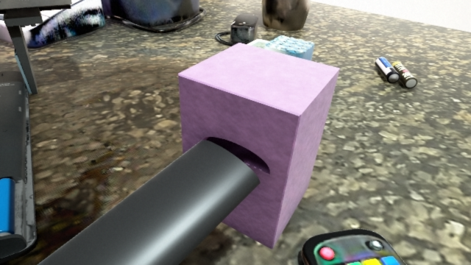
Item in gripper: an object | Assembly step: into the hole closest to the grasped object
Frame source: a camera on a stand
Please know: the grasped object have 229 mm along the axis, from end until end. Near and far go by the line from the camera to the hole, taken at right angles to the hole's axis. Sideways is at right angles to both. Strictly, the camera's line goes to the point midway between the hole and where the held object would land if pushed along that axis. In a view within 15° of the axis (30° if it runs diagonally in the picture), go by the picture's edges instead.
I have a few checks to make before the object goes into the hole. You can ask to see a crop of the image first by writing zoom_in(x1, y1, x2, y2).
zoom_in(70, 15, 320, 265)
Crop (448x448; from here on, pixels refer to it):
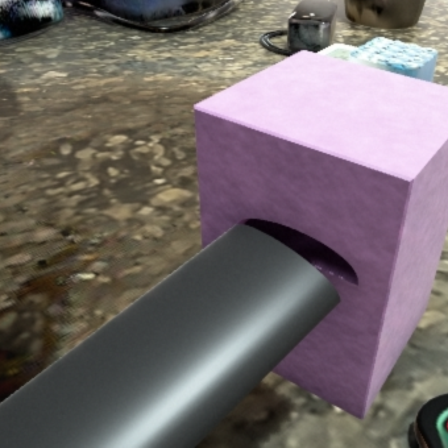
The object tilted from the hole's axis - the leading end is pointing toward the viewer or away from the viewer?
Toward
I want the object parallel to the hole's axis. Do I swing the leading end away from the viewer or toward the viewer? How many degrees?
Away, 14°
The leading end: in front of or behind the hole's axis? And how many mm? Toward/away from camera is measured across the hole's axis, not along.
In front, 0.5 mm
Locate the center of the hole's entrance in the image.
(293, 243)
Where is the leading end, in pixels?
(282, 253)
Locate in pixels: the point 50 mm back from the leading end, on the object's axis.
(121, 388)
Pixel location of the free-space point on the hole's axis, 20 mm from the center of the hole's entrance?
(250, 286)
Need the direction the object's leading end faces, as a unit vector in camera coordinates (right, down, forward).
[0.67, -0.53, 0.52]
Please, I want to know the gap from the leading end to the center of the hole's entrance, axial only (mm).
5.6 mm
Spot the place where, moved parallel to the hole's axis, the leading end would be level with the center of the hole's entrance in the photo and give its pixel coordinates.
(293, 242)
